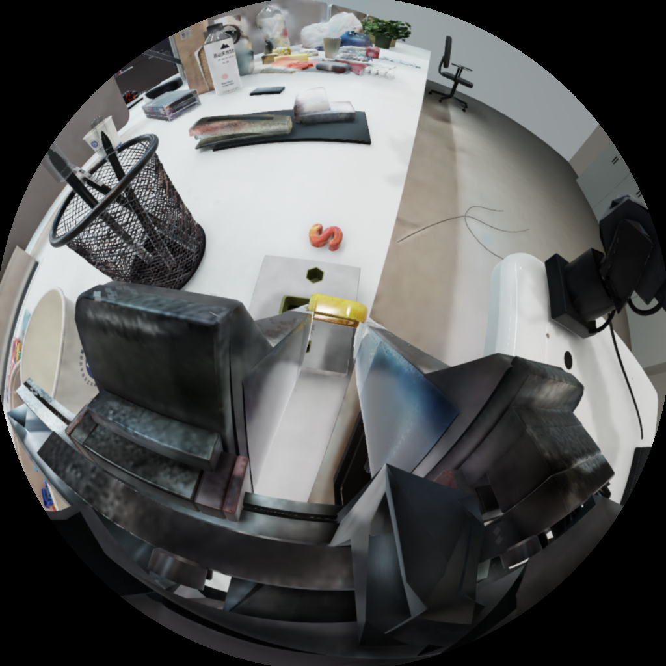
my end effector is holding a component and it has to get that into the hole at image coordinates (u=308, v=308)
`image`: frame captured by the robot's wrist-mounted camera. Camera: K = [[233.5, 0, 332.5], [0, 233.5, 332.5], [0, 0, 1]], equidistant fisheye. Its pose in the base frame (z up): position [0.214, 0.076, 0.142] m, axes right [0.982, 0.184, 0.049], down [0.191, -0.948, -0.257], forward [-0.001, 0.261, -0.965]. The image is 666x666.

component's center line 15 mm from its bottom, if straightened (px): (336, 304)
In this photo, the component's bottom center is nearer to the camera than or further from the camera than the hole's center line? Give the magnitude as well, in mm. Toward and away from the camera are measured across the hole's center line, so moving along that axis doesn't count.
nearer, 10.4 mm
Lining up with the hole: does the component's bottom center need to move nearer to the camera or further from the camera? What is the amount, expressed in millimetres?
further, 10.4 mm
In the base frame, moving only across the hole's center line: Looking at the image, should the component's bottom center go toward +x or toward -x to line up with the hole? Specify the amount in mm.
-x, 14.9 mm
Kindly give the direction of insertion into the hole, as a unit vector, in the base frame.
[0.00, 0.00, -1.00]
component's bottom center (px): (334, 316)
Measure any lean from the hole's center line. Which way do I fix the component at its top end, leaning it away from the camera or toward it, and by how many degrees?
Away from the camera, 9°
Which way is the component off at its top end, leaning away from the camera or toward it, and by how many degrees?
Toward the camera, 9°
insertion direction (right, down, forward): [-0.05, 0.26, 0.97]
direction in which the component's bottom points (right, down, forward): [-0.11, 0.11, 0.99]
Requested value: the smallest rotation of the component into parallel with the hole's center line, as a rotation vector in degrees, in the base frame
[-8, -5, 0]
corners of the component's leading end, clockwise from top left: (311, 303), (360, 313), (358, 328), (308, 318)
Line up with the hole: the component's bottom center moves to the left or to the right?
left
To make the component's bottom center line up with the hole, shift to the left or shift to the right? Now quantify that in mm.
left, 13.0 mm
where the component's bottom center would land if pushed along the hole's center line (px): (333, 326)
